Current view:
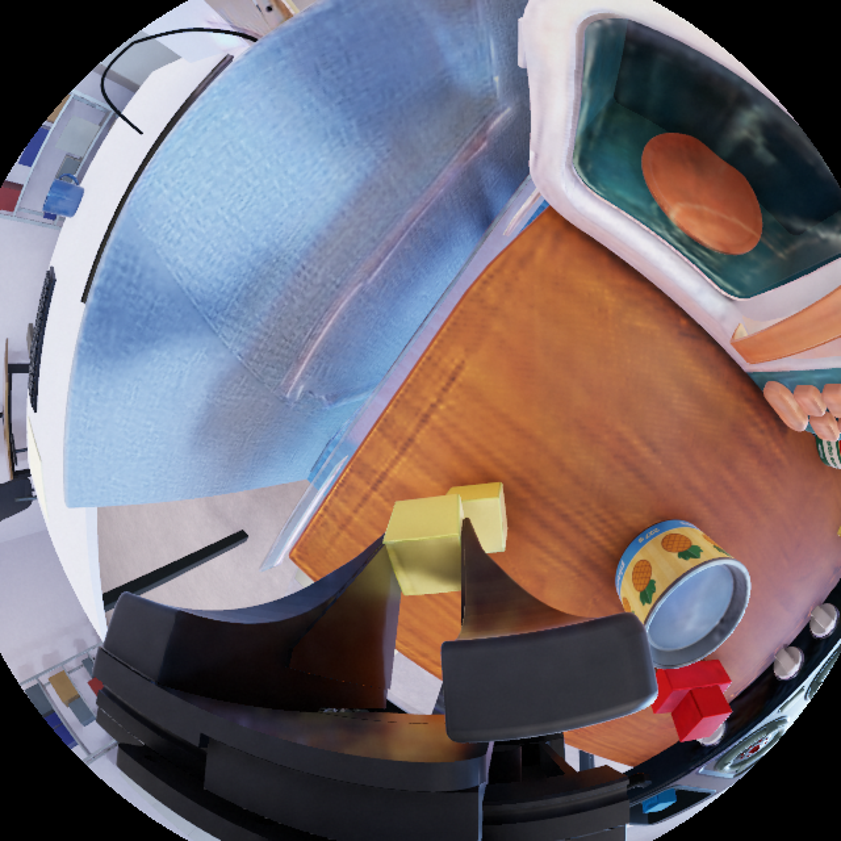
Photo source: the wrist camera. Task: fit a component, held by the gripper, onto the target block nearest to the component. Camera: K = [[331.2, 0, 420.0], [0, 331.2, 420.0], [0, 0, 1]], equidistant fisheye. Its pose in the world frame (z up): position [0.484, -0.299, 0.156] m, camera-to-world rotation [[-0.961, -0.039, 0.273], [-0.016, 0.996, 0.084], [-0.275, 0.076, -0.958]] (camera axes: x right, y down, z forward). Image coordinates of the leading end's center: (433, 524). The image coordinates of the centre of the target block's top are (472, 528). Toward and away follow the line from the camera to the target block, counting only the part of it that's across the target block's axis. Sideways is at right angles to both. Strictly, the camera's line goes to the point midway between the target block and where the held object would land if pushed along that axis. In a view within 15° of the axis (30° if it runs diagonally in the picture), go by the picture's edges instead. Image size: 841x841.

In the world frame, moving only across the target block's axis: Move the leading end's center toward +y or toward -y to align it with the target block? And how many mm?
4.7 mm +y
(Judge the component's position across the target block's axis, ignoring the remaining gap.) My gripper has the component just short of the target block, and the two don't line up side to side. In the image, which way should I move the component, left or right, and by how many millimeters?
Right, 17.0 mm
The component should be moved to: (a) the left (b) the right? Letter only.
b
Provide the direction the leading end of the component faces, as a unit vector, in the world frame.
[0.18, -0.24, -0.95]
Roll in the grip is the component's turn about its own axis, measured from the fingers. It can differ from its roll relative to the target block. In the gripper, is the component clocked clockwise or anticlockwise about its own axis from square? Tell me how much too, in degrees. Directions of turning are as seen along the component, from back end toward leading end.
2 degrees anticlockwise
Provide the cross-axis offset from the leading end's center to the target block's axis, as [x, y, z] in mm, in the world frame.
[-16.4, 4.7, 0.0]
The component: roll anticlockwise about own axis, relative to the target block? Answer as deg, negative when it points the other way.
1
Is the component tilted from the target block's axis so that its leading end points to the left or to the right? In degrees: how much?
14 degrees left
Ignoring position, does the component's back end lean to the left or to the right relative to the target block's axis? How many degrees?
14 degrees right
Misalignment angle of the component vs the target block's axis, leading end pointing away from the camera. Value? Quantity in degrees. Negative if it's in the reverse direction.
-10
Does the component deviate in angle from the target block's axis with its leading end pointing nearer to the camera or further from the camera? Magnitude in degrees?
10 degrees nearer
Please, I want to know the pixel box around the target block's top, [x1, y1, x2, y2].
[438, 496, 505, 555]
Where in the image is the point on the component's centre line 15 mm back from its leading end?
(431, 545)
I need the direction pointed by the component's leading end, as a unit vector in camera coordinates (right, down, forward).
[0.10, -0.32, 0.94]
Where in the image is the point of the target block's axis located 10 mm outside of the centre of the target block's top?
(469, 536)
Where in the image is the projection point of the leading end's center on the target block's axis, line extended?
(468, 537)
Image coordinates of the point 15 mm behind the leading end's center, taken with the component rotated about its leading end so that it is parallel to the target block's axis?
(425, 537)
